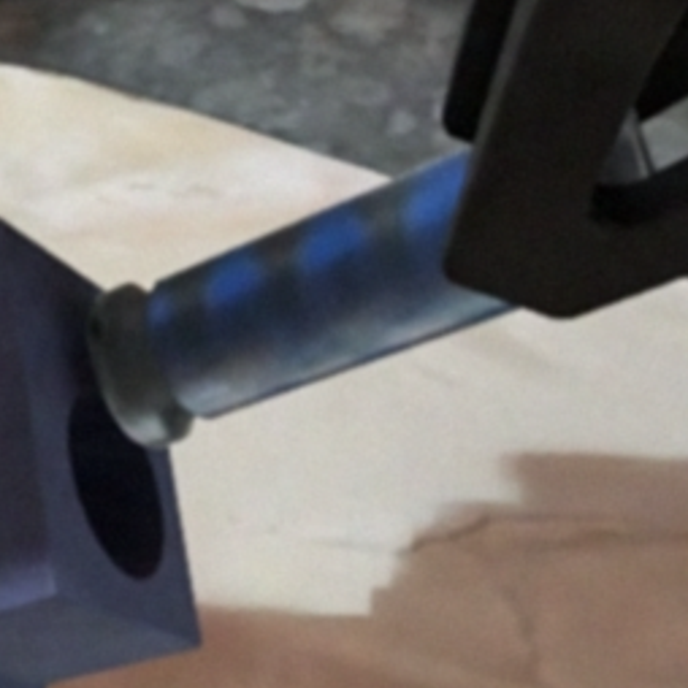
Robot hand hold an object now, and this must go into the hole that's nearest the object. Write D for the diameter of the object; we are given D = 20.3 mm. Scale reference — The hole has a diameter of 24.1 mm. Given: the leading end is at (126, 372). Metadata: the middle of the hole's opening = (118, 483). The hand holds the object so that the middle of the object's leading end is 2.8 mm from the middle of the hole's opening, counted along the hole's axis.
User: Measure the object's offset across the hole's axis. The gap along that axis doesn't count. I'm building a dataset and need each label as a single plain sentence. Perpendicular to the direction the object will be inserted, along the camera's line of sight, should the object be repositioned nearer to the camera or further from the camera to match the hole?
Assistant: It should be repositioned nearer to the camera.

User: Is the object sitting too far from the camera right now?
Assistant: Yes

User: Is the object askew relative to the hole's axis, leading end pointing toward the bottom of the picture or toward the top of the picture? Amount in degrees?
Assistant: 1.2 deg down

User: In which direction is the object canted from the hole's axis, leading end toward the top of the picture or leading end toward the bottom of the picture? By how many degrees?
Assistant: 1.2 deg down

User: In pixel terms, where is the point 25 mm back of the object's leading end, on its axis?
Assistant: (324, 294)

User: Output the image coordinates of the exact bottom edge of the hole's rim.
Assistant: (149, 578)

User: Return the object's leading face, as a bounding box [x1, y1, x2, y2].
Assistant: [83, 294, 166, 450]

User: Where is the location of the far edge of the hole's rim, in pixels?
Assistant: (153, 469)

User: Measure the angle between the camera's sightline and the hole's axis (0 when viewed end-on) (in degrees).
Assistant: 67.2

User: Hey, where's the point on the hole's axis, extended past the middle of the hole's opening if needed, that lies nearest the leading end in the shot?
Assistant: (139, 477)

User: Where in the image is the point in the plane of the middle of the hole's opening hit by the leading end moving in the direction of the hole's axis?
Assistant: (106, 379)

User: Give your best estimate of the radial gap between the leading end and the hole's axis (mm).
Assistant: 14.2
